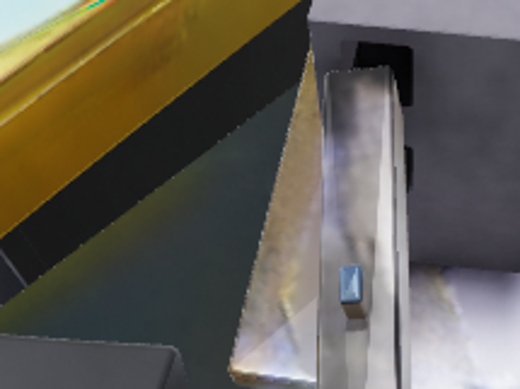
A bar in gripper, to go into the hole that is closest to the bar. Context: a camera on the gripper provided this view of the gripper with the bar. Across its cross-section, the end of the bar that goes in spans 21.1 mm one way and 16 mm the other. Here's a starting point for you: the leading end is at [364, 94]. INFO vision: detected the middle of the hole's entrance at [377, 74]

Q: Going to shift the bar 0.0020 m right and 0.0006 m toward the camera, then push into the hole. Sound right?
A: No. Swing the bar's rear end 10° left, pivoting on its leading end. Roll it 7° clockwise, as seen from its rear end. Then make that move, and guide it straight in.
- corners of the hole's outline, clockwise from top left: [339, 39], [413, 46], [413, 107], [345, 100]
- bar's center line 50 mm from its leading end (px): [365, 281]
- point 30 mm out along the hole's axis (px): [356, 174]
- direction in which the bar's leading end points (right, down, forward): [0.00, -0.76, 0.64]
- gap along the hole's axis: 0.0064 m
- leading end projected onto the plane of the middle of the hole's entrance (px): [369, 74]
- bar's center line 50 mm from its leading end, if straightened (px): [324, 275]
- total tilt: 10°
